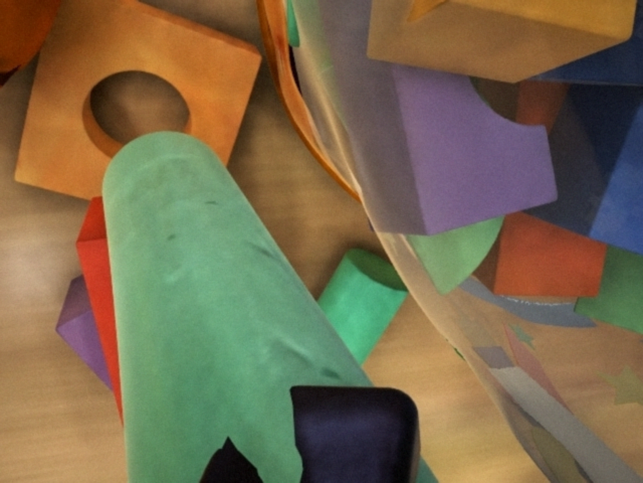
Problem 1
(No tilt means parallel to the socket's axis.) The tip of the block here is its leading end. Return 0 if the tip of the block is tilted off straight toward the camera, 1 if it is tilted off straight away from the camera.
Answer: 1

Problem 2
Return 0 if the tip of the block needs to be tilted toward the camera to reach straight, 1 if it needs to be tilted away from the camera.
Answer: 0

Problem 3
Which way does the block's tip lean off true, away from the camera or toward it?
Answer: Away

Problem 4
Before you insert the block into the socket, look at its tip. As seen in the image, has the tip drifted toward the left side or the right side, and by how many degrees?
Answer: The left side, 8 degrees

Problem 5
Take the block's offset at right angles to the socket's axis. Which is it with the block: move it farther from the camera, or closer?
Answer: Move it closer to the camera, 2 mm.

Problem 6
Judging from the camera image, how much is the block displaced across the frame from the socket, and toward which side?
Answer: 12 mm toward the right

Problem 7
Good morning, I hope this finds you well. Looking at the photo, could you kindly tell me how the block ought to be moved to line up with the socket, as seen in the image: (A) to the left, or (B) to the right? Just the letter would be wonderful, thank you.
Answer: A

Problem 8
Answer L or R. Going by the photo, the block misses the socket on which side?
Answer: R
